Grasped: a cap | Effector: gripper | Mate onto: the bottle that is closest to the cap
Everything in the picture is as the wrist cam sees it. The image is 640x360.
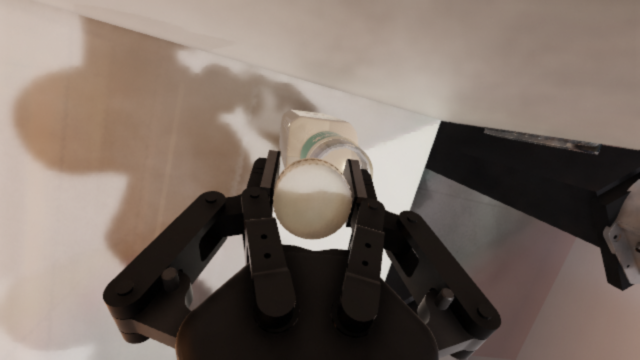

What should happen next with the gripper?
Swing the cap's rear end 5.4 degrees to the right and 4.9 degrees toward the bottom of the picture, pivoting on its leading end. Shift the cap 2.12 cm to the right and 0.66 cm toward the top of the picture. Then slide it straight on.
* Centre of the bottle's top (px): (342, 175)
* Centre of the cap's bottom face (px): (311, 194)
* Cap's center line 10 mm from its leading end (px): (312, 198)
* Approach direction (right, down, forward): [-0.17, -0.27, 0.95]
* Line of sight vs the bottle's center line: 20.2 degrees
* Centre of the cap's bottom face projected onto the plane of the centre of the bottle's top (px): (308, 187)
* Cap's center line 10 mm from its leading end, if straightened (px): (314, 200)
